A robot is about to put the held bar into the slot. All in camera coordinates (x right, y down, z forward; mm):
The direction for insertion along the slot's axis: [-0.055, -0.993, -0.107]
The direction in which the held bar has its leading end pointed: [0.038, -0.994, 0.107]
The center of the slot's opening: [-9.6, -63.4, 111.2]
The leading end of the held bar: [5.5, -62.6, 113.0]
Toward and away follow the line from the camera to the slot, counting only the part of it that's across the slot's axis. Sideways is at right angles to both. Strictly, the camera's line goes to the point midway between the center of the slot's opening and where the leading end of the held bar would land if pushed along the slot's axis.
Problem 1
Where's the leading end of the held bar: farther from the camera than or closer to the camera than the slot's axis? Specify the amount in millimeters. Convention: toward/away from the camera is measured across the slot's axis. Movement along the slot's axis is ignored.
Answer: 1.8 mm farther

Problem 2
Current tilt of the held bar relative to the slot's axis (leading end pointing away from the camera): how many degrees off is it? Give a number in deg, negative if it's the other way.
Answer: 12

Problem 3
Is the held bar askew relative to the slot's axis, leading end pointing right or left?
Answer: Right

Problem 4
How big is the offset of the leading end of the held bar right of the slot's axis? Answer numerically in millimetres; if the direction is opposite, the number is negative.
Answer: 15.1
